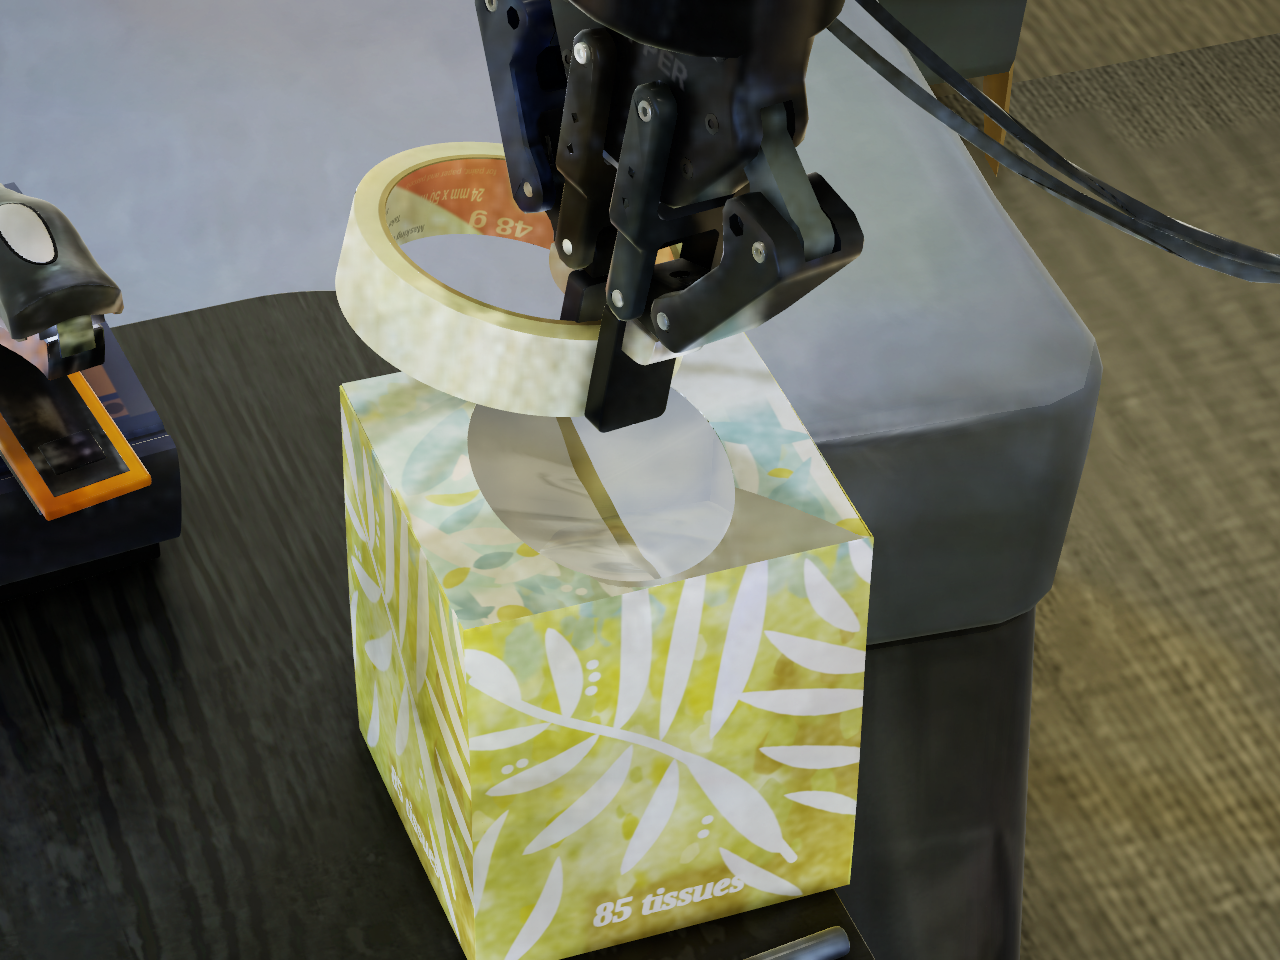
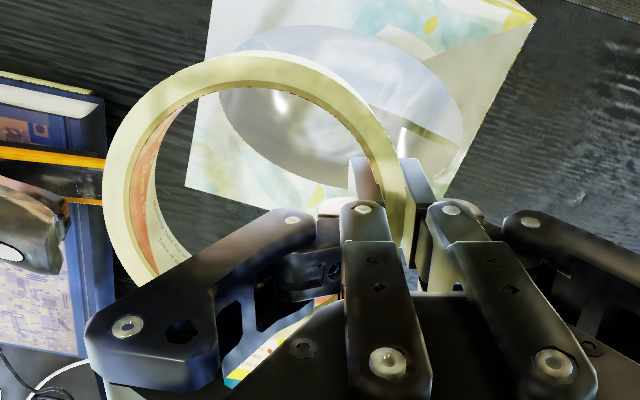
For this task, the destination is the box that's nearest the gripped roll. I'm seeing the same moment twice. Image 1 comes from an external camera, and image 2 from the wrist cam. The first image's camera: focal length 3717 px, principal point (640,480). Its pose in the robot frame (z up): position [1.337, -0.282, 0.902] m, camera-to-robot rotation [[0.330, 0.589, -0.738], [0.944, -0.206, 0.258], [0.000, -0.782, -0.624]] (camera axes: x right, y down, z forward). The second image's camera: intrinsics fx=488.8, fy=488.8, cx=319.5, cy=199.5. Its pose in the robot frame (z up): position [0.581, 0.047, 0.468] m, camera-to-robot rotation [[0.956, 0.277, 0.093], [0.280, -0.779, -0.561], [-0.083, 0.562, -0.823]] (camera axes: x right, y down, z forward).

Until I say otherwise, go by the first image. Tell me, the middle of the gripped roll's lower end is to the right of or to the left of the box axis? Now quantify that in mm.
23 mm left
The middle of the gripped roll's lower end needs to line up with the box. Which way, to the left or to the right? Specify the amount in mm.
23 mm right
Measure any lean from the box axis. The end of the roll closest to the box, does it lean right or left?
It leans left.
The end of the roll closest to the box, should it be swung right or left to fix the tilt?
It should be swung right.
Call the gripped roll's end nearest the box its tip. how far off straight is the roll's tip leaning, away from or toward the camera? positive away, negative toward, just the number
-4°
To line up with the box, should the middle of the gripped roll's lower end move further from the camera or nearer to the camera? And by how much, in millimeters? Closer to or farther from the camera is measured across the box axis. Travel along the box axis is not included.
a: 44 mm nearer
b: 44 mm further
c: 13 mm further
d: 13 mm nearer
d
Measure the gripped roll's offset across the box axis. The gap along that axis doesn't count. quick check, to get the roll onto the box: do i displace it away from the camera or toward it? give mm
toward the camera, 13 mm
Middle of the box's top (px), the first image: (600,457)
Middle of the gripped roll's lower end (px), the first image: (509,314)
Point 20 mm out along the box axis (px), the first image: (599,398)
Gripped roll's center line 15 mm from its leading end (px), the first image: (522,267)
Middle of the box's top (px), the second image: (336,114)
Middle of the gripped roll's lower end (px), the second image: (262,187)
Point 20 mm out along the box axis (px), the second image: (333,136)
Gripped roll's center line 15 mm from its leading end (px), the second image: (258,202)
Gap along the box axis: 38 mm
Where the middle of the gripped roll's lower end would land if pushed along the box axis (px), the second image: (279,138)
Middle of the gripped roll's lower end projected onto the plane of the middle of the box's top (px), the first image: (513,428)
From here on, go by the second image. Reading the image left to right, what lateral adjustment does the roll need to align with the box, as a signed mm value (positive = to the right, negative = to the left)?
+21 mm
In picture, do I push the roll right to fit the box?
Yes
